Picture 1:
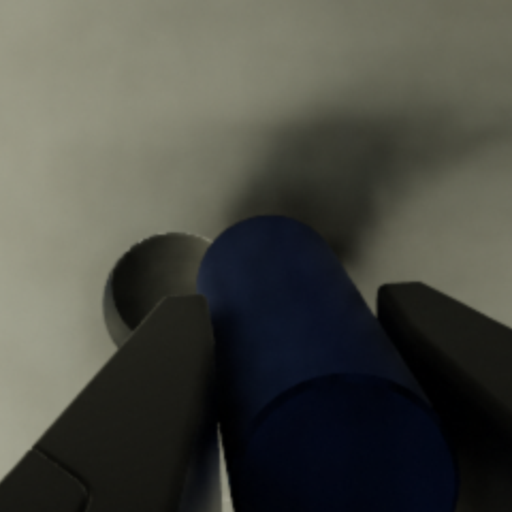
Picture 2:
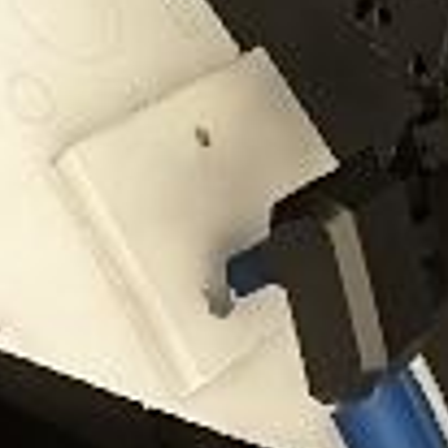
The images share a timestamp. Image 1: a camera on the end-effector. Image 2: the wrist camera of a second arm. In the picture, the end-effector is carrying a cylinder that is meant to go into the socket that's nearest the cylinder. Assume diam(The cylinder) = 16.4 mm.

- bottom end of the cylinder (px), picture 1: x=268, y=284
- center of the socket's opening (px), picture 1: x=175, y=304
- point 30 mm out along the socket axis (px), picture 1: x=172, y=366
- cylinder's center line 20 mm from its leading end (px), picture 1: x=291, y=345
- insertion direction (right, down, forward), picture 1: [0.02, -0.01, 1.00]
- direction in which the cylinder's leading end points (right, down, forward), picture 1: [-0.02, -0.13, 0.99]
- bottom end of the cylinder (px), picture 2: x=237, y=277
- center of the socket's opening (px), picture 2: x=218, y=297
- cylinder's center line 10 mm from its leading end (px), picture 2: x=255, y=268
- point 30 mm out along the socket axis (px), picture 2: x=265, y=262
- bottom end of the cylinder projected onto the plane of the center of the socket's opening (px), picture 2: x=230, y=282
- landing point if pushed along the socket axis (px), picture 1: x=265, y=277

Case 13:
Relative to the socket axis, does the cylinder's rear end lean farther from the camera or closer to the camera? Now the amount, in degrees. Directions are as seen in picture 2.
2° farther

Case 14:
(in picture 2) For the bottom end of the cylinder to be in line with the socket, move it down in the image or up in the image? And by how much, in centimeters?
0.19 cm down

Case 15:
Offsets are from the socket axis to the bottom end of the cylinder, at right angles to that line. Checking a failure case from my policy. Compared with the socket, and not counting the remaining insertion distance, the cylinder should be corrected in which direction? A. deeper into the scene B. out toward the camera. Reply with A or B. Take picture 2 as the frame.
B

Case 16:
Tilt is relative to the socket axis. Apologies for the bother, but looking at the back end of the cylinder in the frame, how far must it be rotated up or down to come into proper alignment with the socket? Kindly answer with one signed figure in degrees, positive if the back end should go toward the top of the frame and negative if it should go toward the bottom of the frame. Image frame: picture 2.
+7°

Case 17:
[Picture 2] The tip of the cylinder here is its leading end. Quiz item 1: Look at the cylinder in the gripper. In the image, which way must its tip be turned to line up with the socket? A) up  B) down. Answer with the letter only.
B
